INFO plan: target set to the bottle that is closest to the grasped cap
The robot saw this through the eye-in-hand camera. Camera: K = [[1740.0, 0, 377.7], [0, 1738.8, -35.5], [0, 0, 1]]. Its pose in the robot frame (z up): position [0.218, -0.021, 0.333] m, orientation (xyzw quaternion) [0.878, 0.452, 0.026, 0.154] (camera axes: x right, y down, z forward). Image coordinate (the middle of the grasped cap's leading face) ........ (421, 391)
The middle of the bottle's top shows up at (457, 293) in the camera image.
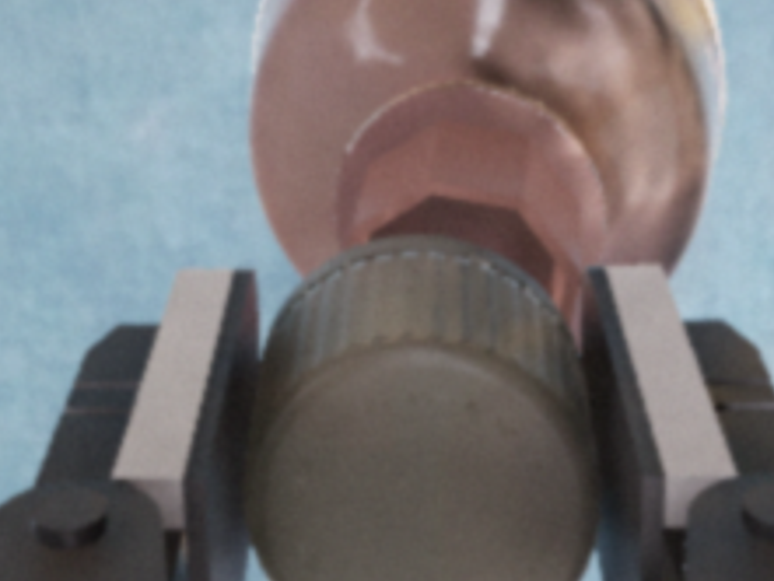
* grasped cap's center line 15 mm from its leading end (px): (422, 482)
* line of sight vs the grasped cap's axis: 29°
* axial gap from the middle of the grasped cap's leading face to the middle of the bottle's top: 19.7 mm
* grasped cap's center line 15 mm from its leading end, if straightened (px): (408, 487)
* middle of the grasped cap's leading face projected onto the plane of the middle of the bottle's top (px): (435, 288)

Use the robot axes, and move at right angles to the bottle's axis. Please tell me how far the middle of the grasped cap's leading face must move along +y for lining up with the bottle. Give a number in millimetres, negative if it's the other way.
1.5

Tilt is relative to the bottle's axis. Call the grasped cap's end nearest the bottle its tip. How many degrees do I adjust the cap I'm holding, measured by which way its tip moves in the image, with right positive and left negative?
4°

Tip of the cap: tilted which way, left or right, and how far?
4° to the left

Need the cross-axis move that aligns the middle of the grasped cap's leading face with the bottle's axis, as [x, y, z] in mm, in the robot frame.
[1.7, 1.5, 0.0]

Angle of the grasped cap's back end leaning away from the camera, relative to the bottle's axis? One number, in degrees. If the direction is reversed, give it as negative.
-2

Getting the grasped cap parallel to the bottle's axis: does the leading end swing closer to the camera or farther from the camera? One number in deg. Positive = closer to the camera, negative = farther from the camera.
2

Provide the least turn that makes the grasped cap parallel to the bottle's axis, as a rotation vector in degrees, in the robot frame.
[5, -1, 0]

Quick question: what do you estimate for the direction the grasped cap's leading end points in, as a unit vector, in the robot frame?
[-0.02, -0.08, -1.00]

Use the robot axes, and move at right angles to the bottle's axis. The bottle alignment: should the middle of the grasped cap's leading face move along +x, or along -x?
+x
